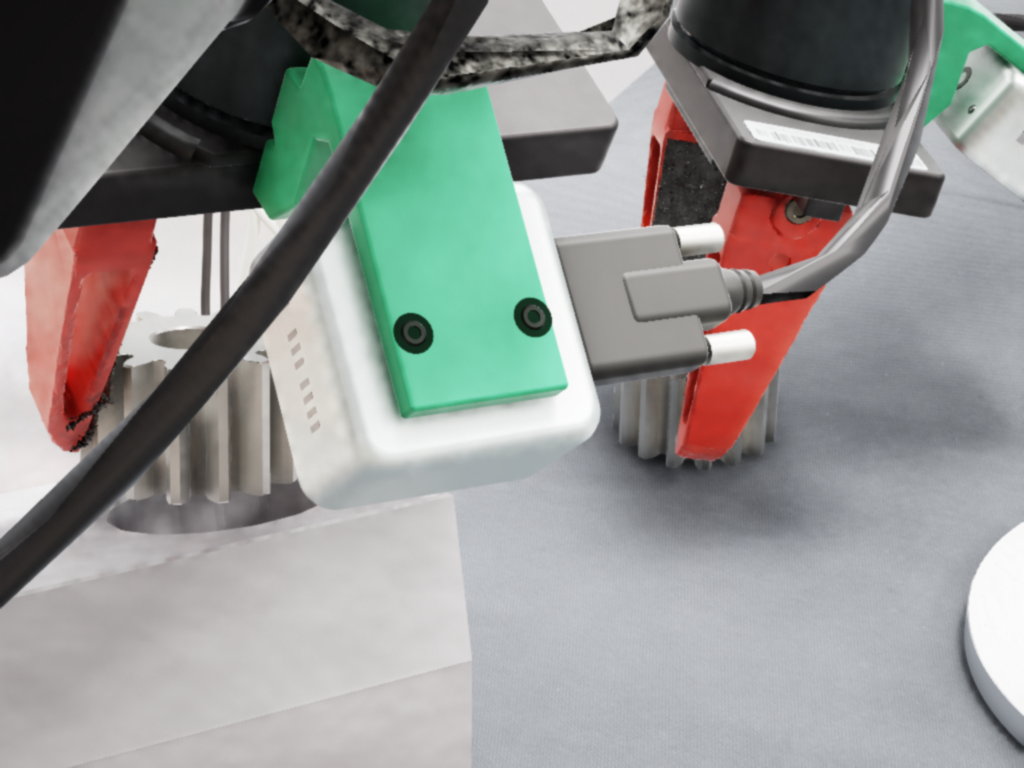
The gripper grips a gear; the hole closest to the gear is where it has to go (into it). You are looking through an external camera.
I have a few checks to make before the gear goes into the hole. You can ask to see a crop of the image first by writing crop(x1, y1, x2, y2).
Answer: crop(10, 230, 510, 730)
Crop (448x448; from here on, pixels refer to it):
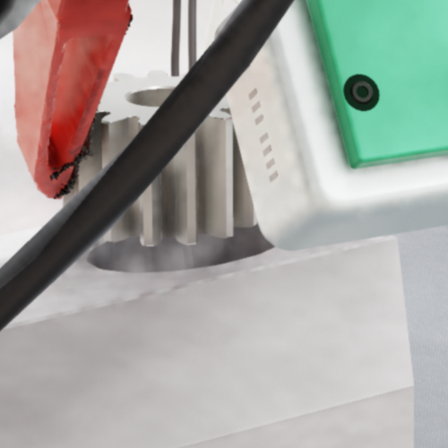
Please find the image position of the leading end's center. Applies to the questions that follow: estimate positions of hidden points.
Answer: (164, 212)
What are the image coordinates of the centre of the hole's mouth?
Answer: (189, 243)
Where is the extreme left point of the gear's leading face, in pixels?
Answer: (62, 215)
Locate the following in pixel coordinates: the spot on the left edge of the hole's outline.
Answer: (86, 258)
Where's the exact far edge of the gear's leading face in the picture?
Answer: (161, 181)
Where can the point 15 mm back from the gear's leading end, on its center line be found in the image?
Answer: (163, 144)
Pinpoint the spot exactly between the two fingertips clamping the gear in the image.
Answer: (150, 144)
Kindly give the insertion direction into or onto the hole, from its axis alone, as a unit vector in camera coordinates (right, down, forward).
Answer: [0.10, 0.97, 0.20]
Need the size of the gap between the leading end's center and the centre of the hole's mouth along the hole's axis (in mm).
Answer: 5.9
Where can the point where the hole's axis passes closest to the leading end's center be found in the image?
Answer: (186, 216)
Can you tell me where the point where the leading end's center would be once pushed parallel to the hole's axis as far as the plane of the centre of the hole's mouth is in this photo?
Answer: (167, 240)
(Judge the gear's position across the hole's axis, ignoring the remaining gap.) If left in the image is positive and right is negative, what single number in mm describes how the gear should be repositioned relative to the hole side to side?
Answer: -4.5 mm
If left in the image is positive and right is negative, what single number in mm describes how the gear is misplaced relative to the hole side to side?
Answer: +4.5 mm
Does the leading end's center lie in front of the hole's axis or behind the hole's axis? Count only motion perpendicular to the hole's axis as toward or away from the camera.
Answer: behind
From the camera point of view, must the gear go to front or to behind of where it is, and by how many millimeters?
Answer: To front, 6.3 mm
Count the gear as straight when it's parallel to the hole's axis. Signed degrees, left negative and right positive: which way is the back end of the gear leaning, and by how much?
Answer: +6.4°
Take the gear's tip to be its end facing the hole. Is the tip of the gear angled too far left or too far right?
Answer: Too far left
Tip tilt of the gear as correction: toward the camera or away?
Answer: As correction, the tip should be tilted 6.4° toward the camera.
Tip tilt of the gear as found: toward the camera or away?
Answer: As found, the tip is tilted 6.4° away from the camera.
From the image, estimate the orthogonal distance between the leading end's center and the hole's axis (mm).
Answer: 7.7
